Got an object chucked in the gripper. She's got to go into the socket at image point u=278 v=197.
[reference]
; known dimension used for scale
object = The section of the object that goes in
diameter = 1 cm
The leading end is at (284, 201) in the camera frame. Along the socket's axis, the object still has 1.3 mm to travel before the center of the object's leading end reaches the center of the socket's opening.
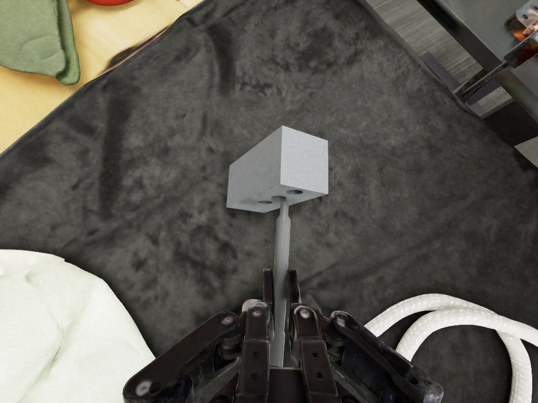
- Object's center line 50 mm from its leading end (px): (280, 270)
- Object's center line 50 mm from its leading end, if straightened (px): (282, 273)
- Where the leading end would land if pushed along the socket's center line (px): (284, 199)
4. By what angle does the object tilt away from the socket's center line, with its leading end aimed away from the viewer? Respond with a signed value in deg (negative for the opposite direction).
-13
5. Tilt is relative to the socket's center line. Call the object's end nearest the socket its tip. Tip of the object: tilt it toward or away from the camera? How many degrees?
Away, 13°
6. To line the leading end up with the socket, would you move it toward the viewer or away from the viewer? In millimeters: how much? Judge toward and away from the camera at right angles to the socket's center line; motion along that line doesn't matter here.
Unclear from this view: probably between 11.0 mm toward and 2.0 mm away. I'd look again from closer, or from another side.
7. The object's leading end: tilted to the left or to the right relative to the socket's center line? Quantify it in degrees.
Right, 1 deg
